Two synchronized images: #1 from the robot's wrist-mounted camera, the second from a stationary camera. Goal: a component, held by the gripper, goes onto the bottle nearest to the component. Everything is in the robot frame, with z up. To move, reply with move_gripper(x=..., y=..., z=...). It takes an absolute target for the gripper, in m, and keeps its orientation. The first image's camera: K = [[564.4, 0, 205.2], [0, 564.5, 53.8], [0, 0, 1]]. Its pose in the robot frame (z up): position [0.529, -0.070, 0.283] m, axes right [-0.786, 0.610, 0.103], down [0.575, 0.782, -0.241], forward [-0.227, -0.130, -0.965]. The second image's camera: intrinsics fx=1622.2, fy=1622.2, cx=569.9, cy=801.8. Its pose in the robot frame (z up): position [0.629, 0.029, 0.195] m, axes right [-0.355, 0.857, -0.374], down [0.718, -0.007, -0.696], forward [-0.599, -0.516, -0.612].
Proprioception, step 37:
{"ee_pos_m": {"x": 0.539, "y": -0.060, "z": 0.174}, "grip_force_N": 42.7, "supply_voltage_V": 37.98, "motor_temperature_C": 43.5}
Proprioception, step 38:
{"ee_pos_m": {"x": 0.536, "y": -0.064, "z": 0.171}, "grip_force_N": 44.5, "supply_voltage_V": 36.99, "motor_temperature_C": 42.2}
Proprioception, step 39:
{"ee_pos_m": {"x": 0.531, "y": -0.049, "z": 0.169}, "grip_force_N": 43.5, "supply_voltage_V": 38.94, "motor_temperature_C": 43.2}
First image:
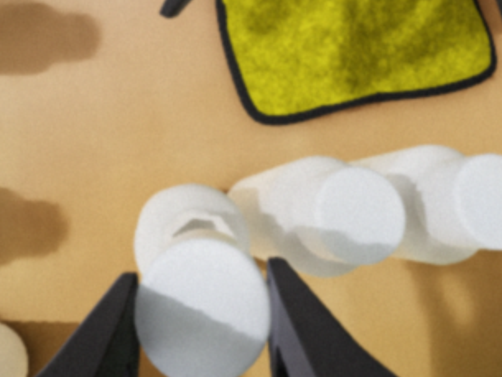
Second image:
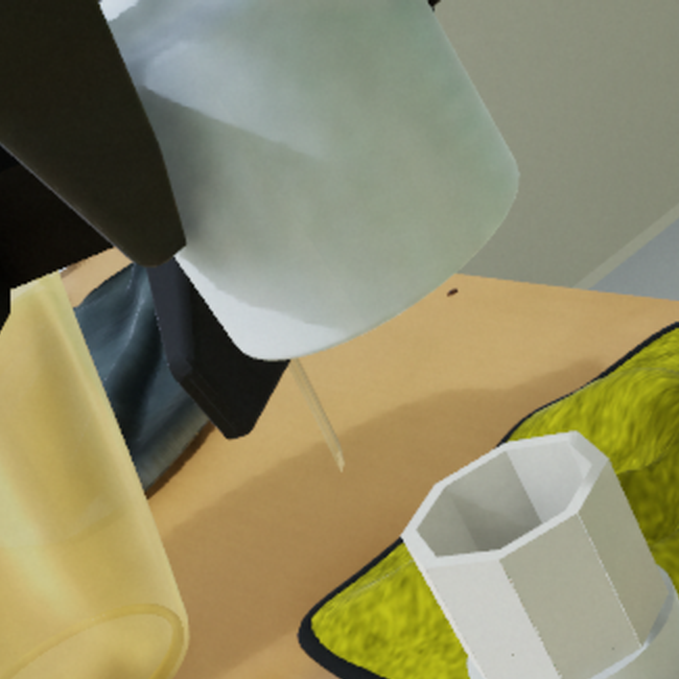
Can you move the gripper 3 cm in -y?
move_gripper(x=0.531, y=-0.079, z=0.169)
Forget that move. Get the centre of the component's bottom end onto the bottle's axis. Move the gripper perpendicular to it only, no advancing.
move_gripper(x=0.526, y=-0.052, z=0.169)
